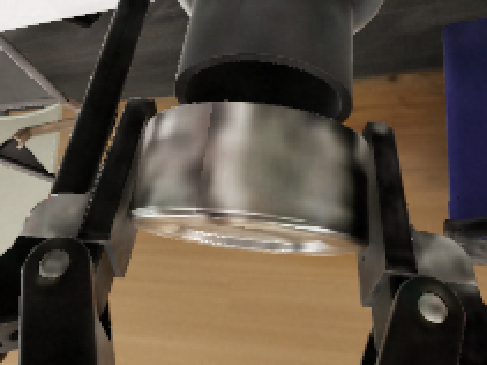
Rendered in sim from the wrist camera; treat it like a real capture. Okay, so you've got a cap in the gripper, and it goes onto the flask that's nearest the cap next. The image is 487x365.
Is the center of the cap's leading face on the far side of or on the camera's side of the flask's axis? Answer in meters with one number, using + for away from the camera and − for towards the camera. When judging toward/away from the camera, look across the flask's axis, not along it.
-0.0003
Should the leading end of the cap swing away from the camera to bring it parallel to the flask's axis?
Yes
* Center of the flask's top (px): [261, 104]
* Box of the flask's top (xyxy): [173, 54, 353, 141]
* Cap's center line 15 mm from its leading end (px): [250, 202]
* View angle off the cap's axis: 73°
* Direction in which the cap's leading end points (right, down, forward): [0.10, -0.89, 0.45]
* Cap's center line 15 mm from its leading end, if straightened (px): [250, 201]
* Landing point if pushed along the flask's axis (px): [261, 103]
